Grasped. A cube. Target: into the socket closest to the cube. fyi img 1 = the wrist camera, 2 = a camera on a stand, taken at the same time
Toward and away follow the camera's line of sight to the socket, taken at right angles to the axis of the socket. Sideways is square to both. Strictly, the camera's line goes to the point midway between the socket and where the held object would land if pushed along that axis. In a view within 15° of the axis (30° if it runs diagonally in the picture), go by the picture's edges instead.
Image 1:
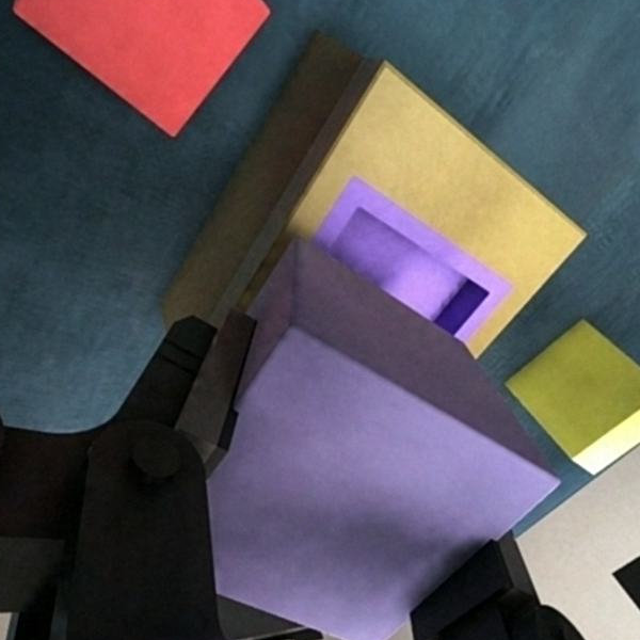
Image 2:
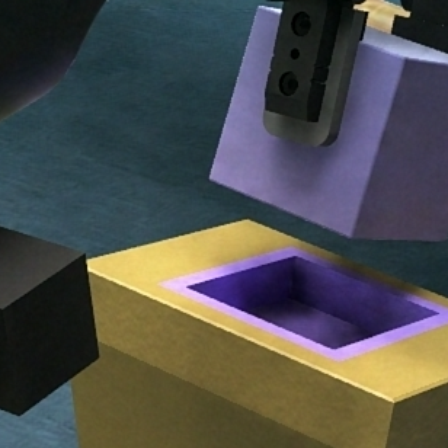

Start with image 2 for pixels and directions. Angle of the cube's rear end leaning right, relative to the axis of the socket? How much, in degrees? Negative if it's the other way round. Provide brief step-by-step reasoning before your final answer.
Leading end at (328, 211)
50 mm back along its center line: (379, 38)
If it were straight, that would be at (358, 38)
The difference has a component of 20.8 px right
At about 3.66 px/mm, that's 20.8 / 3.66 = 5.7 mm
Its rear end leans asin(5.7 / 50) = 7° that way, so its leading end points left
Answer: 7

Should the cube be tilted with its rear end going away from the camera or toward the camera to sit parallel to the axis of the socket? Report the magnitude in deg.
toward, 8°

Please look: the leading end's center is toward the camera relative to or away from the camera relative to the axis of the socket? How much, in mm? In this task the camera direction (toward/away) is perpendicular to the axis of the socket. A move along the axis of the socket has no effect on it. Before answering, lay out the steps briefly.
Image 2: leading end at (328, 211), socket at (313, 300)
Image 1: leading end at (327, 369), socket at (376, 323)
Let g be the gap along the axis, d the offset away from image 2's camera, and s the offset to the right in image 2
s ≈ -0.3 mm
In image 2 it looks 25.2 mm out along the axis: 0.94 g + 0.34 d = 25.2
In image 1 it looks -16.5 mm across the axis (right is positive): -0.88 d + 0.48 s = -16.5
Solving: g = 20.1 mm, d = 18.6 mm
Answer: away, 18.6 mm

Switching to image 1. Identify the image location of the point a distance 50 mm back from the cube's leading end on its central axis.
(341, 522)

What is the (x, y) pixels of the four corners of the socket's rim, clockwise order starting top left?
(358, 205), (490, 292), (390, 411), (258, 354)

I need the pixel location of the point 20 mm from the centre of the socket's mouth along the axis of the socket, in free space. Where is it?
(397, 361)

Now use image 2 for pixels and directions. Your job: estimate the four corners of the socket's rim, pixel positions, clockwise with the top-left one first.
(184, 286), (295, 255), (440, 313), (334, 350)

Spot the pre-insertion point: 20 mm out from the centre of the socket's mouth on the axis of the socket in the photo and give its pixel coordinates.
(325, 232)

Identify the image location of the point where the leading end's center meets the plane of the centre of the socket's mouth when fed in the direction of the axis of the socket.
(316, 278)

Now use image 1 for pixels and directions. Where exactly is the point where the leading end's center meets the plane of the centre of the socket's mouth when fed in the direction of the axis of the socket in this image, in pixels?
(314, 329)

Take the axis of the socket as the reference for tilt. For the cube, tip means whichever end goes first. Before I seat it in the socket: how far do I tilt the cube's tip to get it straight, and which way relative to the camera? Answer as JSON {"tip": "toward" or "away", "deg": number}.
{"tip": "toward", "deg": 9}

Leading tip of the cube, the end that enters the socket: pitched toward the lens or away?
Away
